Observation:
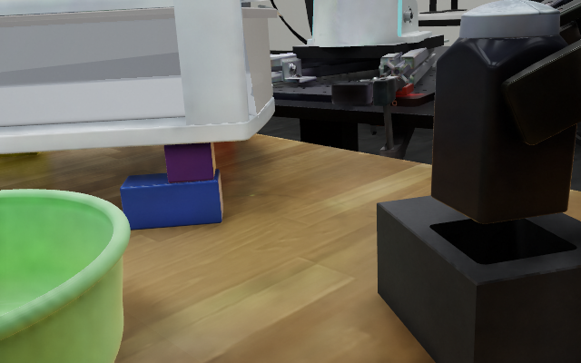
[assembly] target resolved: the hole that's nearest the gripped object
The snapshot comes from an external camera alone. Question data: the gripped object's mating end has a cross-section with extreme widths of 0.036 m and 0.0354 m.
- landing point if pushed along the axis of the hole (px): (494,236)
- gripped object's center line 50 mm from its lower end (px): (503,64)
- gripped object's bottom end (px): (495,203)
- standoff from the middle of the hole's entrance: 12.7 mm
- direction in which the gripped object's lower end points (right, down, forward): [0.04, 0.96, 0.27]
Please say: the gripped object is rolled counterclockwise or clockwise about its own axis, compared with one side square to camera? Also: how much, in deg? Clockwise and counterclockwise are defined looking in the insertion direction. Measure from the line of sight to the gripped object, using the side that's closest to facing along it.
counterclockwise, 36°
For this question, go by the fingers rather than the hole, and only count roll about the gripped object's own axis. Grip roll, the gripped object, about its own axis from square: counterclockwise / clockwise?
counterclockwise
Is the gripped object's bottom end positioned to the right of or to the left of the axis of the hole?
left
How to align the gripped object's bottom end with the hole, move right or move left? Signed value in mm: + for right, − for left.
1.7
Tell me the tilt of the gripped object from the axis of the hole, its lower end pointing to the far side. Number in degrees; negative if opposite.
-1
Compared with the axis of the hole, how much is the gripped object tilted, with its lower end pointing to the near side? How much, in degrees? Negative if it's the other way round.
1
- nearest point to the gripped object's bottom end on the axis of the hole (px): (500,203)
